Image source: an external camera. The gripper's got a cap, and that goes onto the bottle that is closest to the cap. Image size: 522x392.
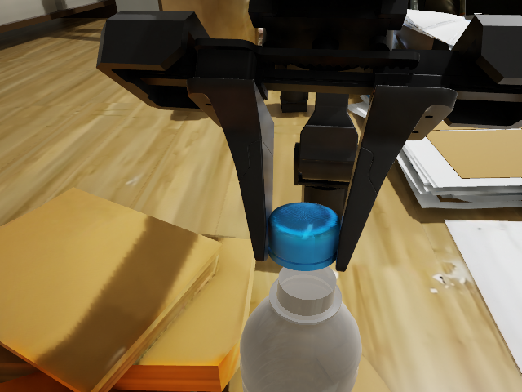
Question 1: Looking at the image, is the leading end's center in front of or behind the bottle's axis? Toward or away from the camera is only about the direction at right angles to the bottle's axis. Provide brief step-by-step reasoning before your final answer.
Leading end at (302, 248), bottle at (307, 278)
Gap along the axis ≈ 12.5 mm
Pushed straight on, it lands at (301, 269)
Its miss has a component of 8.4 px away from the viewer
Scale that way ≈ 1.53 px/mm
Offset = 8.4 / 1.53 = 5.5 mm
Answer: behind
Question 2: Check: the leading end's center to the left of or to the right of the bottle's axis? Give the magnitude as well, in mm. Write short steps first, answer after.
Leading end at (302, 248), bottle at (307, 278)
Gap along the axis ≈ 12.5 mm
Pushed straight on, it lands at (301, 269)
Its miss has a component of 5.8 px to the left
Scale that way ≈ 2.19 px/mm
Offset = 5.8 / 2.19 = 2.6 mm
Answer: left, 2.6 mm
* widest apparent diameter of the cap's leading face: 72 px
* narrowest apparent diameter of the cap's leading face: 41 px
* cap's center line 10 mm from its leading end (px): (303, 229)
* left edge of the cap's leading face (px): (267, 246)
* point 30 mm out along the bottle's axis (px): (309, 225)
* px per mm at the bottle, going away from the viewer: 1.6
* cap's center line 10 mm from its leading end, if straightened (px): (303, 231)
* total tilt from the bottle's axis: 5°
